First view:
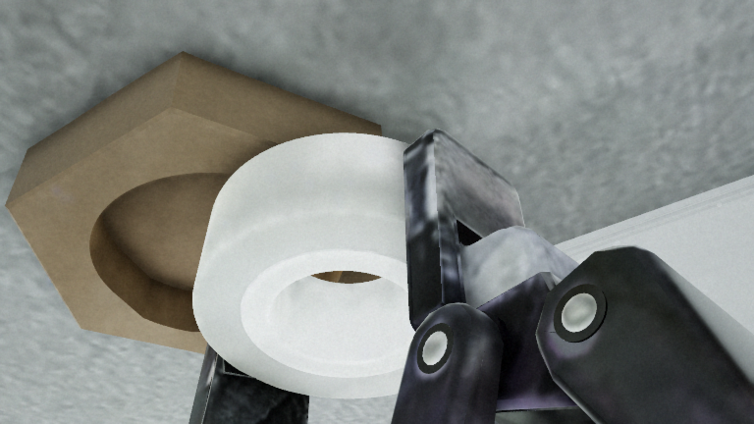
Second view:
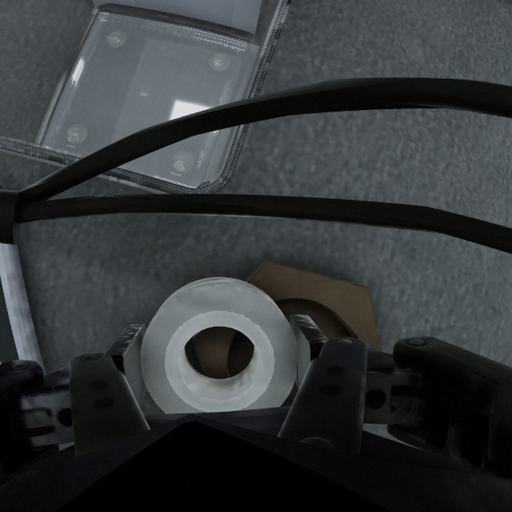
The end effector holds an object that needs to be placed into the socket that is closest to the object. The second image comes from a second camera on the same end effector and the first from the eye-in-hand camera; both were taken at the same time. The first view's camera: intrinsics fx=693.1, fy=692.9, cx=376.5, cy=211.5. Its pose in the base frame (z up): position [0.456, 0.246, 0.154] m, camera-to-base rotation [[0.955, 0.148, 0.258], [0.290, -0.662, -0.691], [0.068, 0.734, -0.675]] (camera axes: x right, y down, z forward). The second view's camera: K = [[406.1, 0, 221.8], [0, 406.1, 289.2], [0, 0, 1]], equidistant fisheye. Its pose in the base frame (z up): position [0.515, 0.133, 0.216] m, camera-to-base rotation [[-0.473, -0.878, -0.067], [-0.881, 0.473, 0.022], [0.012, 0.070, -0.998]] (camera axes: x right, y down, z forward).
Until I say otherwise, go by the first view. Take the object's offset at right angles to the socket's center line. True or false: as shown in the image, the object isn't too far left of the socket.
True
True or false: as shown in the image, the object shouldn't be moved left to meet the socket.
False
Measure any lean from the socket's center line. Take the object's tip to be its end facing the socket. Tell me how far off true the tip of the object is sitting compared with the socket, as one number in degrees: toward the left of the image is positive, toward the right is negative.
-4°
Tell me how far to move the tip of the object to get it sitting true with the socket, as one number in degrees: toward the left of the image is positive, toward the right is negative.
4°
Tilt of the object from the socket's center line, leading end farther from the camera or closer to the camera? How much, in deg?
3 deg farther
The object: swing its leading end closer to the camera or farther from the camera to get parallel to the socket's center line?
closer
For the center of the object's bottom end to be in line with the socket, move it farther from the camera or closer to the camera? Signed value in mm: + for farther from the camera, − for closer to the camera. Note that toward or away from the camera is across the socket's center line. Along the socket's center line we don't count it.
+18
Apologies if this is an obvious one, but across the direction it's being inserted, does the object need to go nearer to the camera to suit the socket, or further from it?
further
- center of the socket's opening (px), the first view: (218, 263)
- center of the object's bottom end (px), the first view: (344, 242)
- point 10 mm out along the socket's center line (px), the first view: (214, 301)
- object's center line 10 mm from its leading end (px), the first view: (343, 281)
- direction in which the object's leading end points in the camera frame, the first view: [0.00, -0.69, 0.72]
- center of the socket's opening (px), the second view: (296, 363)
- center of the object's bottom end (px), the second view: (222, 346)
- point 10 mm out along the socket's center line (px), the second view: (301, 370)
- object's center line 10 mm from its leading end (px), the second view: (222, 354)
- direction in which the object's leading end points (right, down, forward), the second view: [-0.01, -0.16, 0.99]
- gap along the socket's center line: 8 mm
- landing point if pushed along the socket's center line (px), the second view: (221, 342)
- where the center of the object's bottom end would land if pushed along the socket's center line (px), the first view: (343, 212)
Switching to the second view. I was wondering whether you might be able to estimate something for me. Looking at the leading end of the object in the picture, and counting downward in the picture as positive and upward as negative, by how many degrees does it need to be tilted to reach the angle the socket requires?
+5°
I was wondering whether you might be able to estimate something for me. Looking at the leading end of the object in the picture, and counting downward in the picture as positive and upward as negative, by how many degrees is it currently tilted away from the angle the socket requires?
-5°
